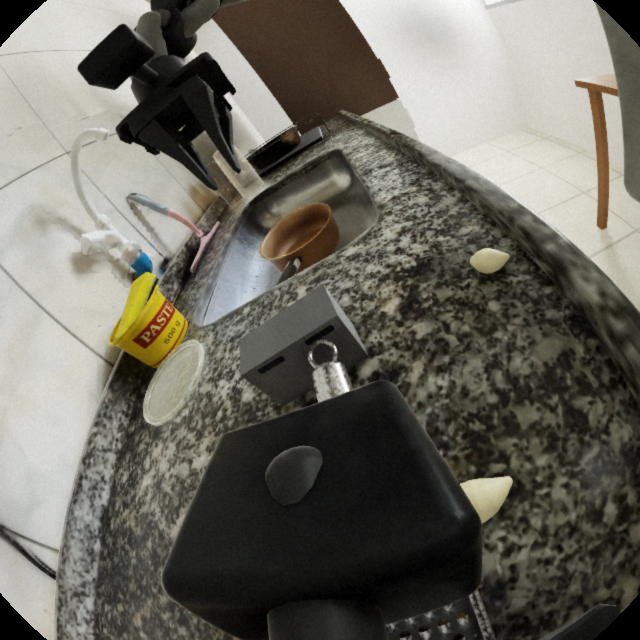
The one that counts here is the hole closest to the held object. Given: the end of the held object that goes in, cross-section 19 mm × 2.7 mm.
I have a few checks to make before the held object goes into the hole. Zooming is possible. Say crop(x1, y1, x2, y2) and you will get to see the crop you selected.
crop(260, 310, 370, 420)
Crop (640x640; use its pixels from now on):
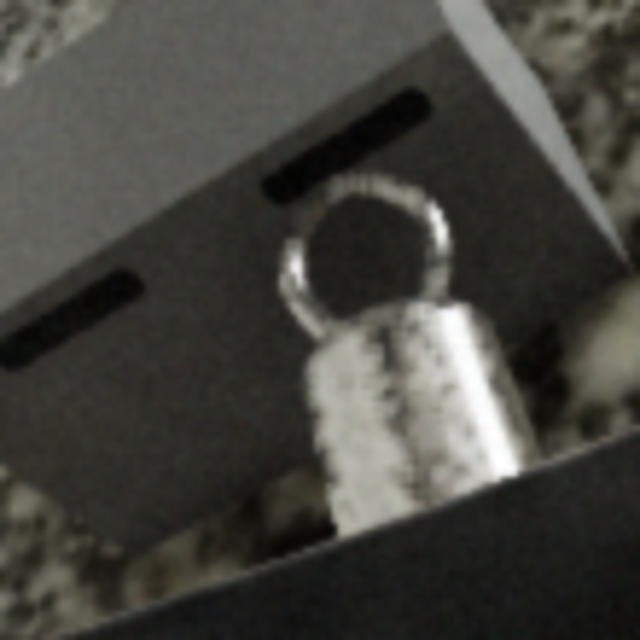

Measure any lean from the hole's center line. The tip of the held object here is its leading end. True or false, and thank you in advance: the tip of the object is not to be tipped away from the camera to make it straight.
False

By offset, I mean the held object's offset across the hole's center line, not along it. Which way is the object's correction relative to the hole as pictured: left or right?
Right

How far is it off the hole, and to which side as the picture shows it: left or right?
2 mm to the left

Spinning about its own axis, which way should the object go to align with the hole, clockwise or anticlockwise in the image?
It should go anticlockwise.

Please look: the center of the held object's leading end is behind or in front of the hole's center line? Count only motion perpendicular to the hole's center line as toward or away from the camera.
behind

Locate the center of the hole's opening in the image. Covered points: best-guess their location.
(346, 148)

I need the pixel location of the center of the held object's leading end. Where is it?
(338, 176)

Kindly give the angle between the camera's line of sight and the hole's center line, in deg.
42

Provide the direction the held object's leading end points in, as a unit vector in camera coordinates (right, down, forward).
[-0.23, -0.67, 0.71]

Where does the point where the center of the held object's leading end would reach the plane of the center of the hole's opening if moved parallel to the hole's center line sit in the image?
(335, 167)

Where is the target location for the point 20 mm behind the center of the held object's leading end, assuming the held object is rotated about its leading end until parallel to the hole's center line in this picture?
(379, 300)
